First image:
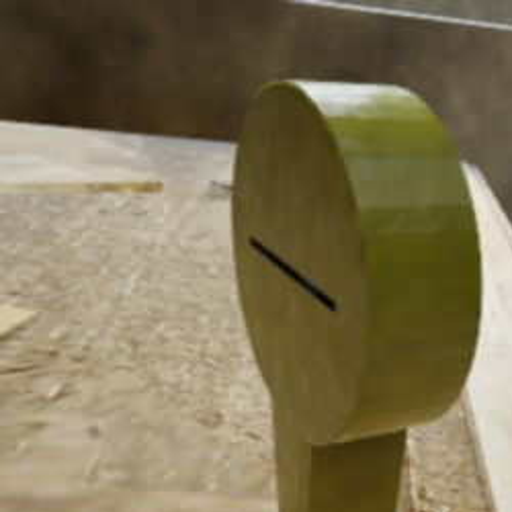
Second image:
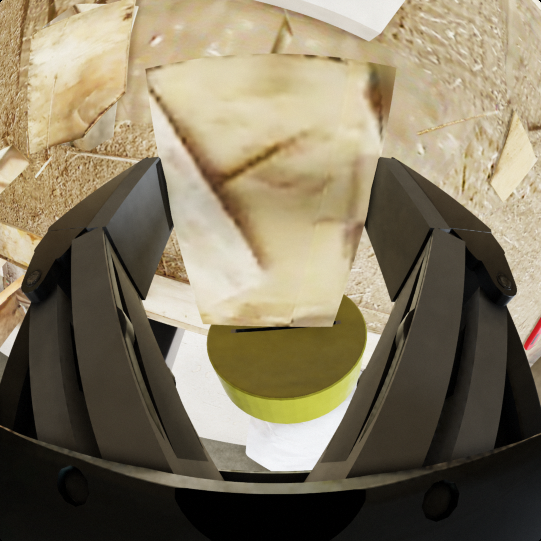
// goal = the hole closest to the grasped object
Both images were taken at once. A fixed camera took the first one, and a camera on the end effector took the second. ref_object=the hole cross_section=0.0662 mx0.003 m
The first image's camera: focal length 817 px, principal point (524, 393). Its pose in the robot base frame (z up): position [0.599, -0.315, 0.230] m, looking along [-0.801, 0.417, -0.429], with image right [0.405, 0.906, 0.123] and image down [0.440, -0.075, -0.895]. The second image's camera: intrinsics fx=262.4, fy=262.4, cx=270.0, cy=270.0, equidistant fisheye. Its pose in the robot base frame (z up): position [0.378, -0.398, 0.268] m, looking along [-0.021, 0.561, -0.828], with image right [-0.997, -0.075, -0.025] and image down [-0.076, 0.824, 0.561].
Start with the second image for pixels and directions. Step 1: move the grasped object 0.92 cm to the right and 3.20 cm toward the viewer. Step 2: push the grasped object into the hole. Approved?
No. That move goes the wrong way. Tilt the grasped object's tail end 8.1° to the left, pivoting on its leading end. Move the grasped object 0.92 cm to the right and 3.20 cm away from the viewer. Then push it straight in.
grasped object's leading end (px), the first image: (151, 161)
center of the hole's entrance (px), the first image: (288, 270)
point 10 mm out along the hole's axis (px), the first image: (254, 273)
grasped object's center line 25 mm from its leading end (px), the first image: (34, 158)
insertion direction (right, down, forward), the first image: [0.81, -0.16, 0.57]
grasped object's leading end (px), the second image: (267, 325)
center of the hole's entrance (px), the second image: (285, 327)
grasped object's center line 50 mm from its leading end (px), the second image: (269, 224)
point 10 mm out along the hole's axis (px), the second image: (284, 316)
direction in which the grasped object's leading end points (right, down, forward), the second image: [-0.02, 0.83, 0.56]
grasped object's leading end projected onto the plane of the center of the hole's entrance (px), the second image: (276, 369)
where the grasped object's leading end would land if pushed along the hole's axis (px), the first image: (296, 161)

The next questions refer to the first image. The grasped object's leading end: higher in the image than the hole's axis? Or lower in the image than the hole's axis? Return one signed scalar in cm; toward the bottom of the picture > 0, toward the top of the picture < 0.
-3.00

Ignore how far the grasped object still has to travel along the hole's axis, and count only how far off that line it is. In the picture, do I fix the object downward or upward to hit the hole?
Fix it downward in the picture.
